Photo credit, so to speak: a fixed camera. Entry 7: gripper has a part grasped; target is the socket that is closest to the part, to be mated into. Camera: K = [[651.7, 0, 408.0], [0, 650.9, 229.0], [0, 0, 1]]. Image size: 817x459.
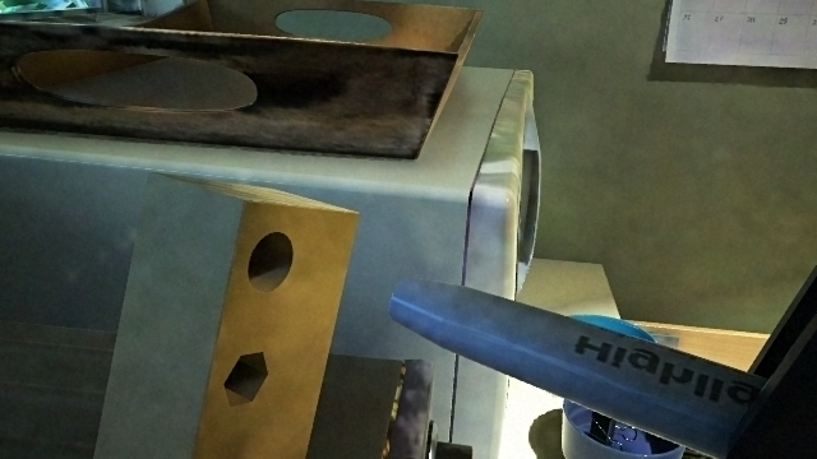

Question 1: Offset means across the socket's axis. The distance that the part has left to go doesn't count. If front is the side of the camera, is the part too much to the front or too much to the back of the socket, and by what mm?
Too much to the back, 1 mm.
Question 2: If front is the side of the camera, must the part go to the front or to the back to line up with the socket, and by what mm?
To the front, 1 mm.
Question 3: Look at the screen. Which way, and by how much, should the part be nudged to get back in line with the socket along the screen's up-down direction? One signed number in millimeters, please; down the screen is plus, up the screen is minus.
+2 mm
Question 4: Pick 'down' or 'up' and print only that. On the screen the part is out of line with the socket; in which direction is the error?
up
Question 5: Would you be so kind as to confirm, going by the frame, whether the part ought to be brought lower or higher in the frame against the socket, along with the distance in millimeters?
Lower, 2 mm
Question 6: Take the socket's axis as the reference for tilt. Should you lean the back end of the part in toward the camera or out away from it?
toward
